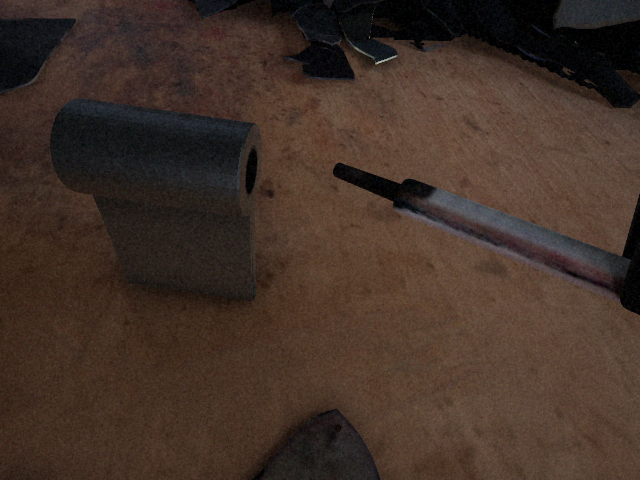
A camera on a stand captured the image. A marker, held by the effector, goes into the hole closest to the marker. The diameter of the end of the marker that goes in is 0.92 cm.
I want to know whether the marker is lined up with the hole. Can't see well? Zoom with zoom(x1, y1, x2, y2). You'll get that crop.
zoom(200, 30, 470, 300)
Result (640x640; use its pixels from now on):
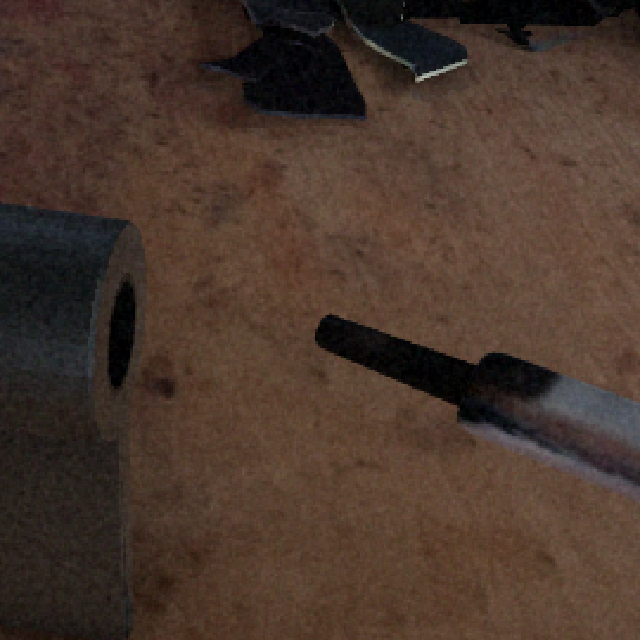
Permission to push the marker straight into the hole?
No. Tilt the marker's back end 12 deg up in the image and 20 deg away from the camera, pivoting on its leading end. Shift the marker 3.9 mm down in the image. Then slide it straight in.
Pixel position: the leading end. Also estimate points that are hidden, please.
[320, 329]
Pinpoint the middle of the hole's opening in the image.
[122, 335]
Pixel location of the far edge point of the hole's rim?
[133, 335]
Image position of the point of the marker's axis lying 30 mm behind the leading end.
[576, 428]
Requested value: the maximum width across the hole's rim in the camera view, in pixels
108 px
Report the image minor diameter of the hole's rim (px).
23 px
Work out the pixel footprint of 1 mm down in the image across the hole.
8.9
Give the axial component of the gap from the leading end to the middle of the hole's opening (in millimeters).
22.3 mm
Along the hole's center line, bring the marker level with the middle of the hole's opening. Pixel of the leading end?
[126, 301]
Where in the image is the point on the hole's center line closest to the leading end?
[315, 363]
